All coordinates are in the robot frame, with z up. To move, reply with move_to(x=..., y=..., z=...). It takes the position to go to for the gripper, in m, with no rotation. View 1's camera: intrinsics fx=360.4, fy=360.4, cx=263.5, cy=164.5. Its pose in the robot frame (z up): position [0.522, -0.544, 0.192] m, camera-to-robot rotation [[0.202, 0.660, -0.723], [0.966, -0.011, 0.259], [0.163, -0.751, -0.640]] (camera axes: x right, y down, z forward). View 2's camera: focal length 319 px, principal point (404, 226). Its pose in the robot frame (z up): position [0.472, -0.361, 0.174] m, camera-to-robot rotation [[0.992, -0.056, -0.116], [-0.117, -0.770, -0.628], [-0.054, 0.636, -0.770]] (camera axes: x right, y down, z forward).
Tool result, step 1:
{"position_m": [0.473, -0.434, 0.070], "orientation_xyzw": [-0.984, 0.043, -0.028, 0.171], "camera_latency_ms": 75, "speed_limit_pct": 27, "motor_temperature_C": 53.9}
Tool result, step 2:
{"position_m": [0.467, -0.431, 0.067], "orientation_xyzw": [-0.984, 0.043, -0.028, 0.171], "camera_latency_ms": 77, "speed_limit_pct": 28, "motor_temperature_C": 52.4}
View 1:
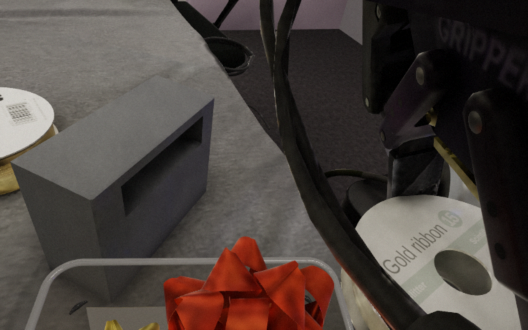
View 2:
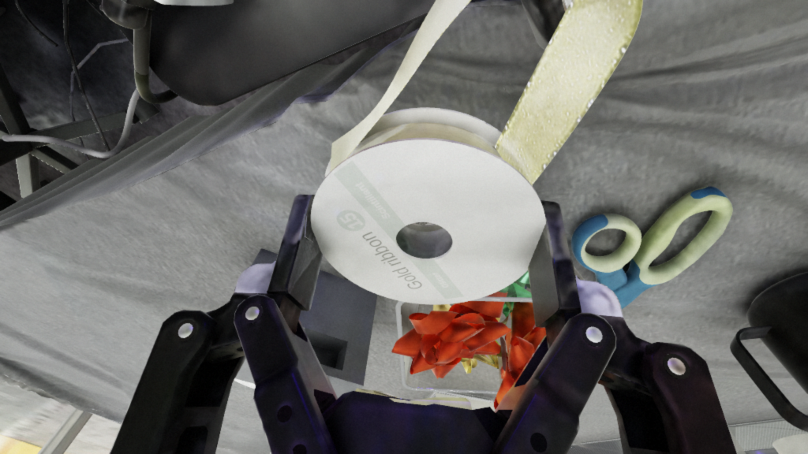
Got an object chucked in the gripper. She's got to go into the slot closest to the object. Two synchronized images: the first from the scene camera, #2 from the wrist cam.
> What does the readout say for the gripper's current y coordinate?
-0.431 m
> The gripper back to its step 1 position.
move_to(x=0.473, y=-0.434, z=0.070)
